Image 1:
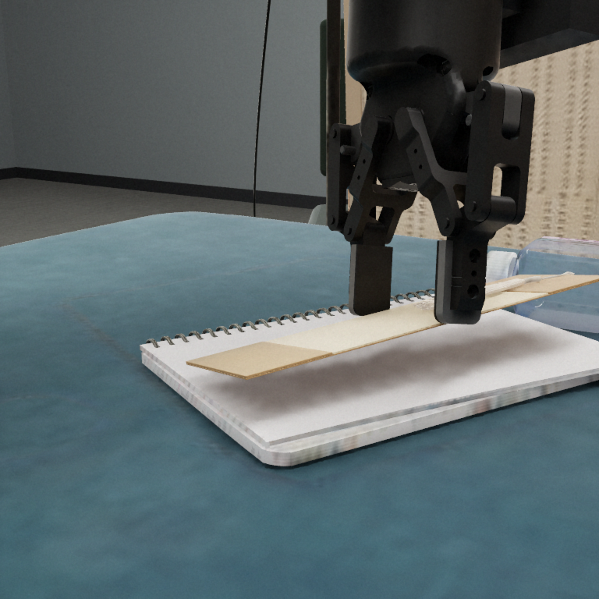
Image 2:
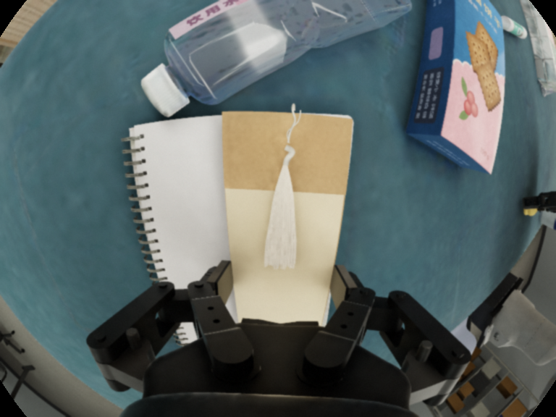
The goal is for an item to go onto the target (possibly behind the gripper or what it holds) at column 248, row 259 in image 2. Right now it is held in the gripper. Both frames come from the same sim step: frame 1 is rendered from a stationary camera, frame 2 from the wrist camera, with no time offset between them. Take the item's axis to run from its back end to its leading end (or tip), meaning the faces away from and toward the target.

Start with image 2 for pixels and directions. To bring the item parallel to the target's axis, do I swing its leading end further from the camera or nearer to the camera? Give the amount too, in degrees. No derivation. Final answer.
Further, 2 degrees

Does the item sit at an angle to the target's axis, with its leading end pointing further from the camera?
No

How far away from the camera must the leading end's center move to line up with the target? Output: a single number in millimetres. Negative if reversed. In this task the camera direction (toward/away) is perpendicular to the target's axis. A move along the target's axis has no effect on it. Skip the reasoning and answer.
-3

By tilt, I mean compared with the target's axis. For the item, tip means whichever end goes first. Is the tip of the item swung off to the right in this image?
Yes.

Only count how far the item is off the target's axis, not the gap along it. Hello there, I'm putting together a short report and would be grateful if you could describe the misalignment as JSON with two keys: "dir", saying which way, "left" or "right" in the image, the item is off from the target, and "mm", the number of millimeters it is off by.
{"dir": "right", "mm": 21}

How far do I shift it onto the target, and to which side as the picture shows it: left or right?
21 mm to the left

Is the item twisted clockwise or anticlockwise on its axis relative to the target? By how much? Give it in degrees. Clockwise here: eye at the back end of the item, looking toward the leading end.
Clockwise, 1 degree

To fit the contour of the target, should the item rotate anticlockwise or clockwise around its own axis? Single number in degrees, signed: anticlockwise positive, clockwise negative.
1
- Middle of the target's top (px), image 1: (386, 350)
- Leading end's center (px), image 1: (411, 318)
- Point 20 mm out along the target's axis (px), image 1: (386, 314)
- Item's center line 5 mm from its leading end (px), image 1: (410, 309)
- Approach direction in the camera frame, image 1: [0.01, 0.96, 0.27]
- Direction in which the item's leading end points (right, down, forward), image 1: [0.17, 0.98, 0.12]
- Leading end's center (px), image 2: (282, 274)
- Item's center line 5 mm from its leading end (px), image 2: (281, 279)
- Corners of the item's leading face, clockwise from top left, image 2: (222, 107), (352, 111), (313, 356), (243, 353)
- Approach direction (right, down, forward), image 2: [-0.16, -0.31, 0.94]
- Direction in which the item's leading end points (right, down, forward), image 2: [0.05, -0.37, 0.93]
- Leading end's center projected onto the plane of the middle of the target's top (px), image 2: (276, 258)
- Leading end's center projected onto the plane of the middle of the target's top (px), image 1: (410, 362)
